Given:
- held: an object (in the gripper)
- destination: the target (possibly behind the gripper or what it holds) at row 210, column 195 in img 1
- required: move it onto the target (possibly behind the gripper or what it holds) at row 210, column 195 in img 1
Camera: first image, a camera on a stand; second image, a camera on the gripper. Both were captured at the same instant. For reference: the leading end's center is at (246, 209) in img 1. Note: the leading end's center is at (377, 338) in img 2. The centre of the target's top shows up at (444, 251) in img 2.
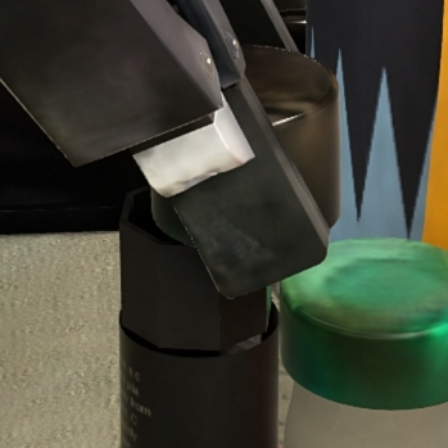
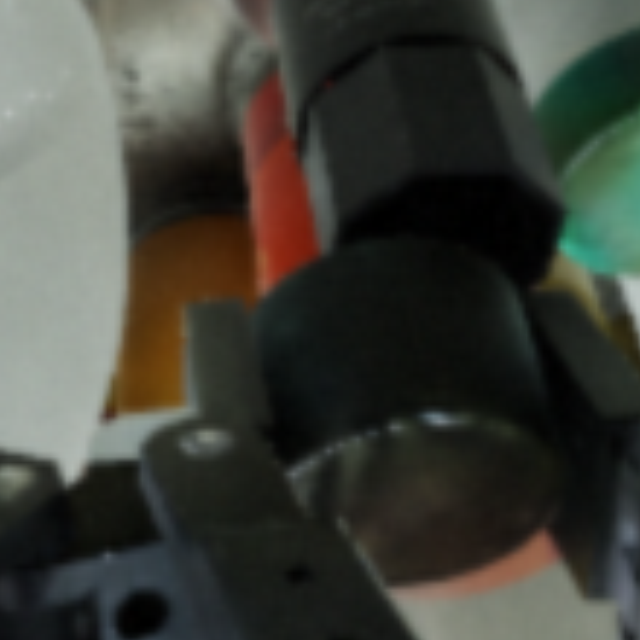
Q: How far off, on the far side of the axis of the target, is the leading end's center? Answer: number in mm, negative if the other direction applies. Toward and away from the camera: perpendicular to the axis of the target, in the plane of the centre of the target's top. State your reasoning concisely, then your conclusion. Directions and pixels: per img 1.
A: Img 1: leading end at (246, 209), target at (195, 210)
Img 2: leading end at (377, 338), target at (444, 251)
Let g be the gap along the axis, d the offset away from img 1's camera, and s the offset to the right in img 1
s ≈ 9.3 mm
In img 1 it looks 0.0 mm out along the axis: 0.88 g + 0.47 d = 0.0
In img 2 it looks -10.3 mm across the axis (right is positive): 0.97 d - 0.24 s = -10.3
Solving: g = 4.4 mm, d = -8.3 mm
=> -8.3
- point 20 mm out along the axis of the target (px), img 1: (194, 112)
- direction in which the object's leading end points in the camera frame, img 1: [0.03, 0.88, 0.47]
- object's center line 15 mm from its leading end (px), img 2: (398, 435)
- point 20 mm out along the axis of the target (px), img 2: (479, 381)
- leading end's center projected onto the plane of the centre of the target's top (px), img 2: (371, 310)
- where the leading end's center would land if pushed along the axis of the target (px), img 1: (246, 231)
